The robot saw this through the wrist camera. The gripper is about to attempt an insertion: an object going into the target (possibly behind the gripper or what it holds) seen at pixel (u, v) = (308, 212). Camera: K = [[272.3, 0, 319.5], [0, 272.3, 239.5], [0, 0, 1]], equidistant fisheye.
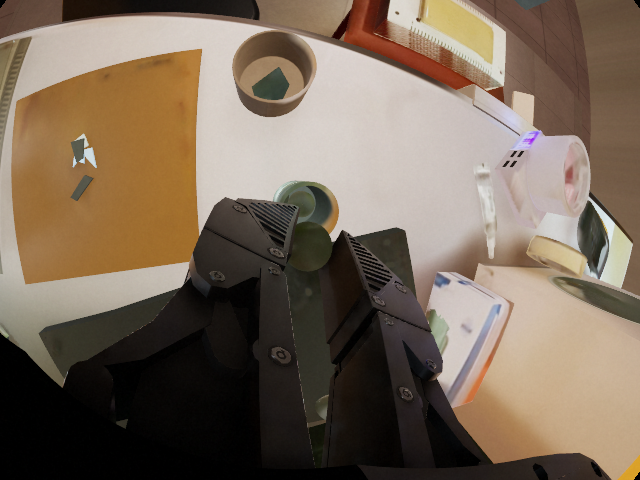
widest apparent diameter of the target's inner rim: 55 px
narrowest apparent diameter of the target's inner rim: 53 px
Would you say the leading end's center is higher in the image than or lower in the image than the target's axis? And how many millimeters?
lower, 15 mm
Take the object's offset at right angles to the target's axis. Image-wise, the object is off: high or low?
Low
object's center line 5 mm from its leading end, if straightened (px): (309, 247)
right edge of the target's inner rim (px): (335, 212)
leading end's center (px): (307, 245)
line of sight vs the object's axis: 8.3 degrees
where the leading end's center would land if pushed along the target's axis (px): (302, 237)
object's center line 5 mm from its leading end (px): (307, 246)
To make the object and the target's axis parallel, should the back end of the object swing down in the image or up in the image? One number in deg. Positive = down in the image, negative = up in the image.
6.3
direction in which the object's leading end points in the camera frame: [-0.01, -0.12, 0.99]
